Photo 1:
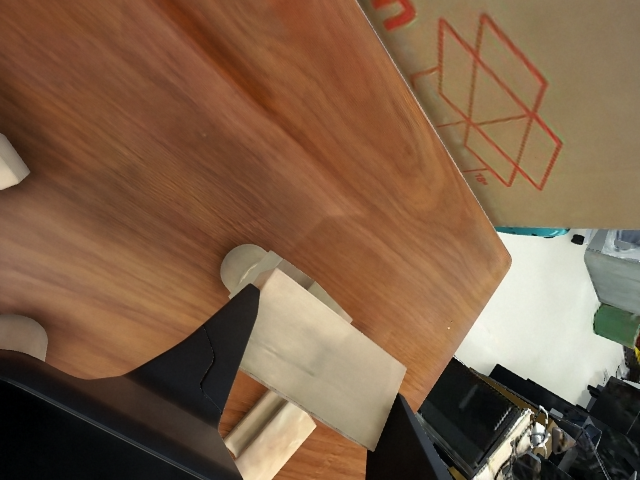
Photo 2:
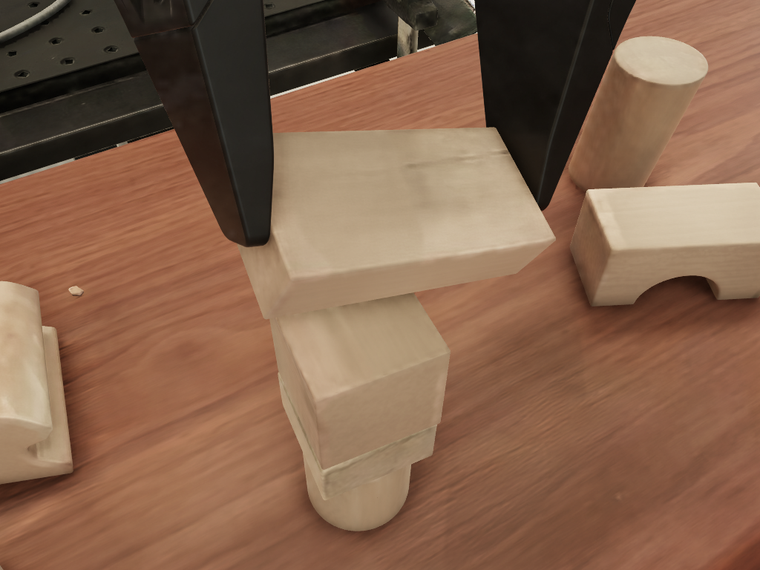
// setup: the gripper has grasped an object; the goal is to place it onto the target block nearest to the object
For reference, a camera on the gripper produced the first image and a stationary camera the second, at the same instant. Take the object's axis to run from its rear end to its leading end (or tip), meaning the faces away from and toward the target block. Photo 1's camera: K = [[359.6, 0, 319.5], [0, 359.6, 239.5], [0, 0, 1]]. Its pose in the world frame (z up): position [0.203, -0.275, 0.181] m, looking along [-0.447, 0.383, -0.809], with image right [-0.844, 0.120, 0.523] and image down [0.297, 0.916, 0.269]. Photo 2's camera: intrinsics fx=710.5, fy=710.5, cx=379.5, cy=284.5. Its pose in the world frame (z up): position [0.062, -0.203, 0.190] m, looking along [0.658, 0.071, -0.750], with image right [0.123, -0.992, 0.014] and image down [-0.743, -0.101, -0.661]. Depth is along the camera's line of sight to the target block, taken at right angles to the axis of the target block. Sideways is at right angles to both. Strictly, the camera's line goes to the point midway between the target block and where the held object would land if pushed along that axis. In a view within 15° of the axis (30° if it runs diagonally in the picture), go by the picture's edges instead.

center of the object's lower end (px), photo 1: (305, 357)
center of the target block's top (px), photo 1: (311, 330)
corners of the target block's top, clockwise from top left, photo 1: (314, 280), (354, 319), (308, 375), (261, 342)
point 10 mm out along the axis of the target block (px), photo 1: (324, 342)
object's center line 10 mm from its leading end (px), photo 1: (320, 360)
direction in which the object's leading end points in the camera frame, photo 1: [-0.49, 0.18, 0.85]
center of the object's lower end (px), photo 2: (377, 232)
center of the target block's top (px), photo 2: (356, 320)
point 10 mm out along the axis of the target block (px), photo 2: (355, 289)
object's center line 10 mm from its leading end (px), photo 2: (399, 203)
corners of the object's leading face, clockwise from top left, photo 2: (213, 182), (461, 166), (516, 274), (263, 321)
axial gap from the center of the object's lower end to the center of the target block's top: 1.55 cm
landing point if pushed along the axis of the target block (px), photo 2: (376, 283)
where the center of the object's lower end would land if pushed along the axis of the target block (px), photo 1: (285, 335)
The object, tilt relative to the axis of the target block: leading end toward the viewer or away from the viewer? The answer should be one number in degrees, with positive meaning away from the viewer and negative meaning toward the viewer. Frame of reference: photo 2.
9
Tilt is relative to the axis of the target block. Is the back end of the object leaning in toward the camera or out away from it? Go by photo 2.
toward
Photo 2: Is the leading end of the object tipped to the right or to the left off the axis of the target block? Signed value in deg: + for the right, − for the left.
-24
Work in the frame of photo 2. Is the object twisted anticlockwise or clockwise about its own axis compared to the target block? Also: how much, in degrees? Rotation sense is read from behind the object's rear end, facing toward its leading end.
anticlockwise, 1 deg
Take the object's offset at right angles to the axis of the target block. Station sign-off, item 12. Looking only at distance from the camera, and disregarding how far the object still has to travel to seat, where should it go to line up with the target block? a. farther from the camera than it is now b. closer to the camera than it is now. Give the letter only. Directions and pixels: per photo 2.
b
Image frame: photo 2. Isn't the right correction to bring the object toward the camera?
Yes
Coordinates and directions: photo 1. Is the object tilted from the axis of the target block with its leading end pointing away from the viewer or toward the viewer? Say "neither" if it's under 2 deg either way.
away
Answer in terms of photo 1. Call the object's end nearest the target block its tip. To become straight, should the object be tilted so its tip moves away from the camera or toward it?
It should be tilted so its tip moves toward the camera.
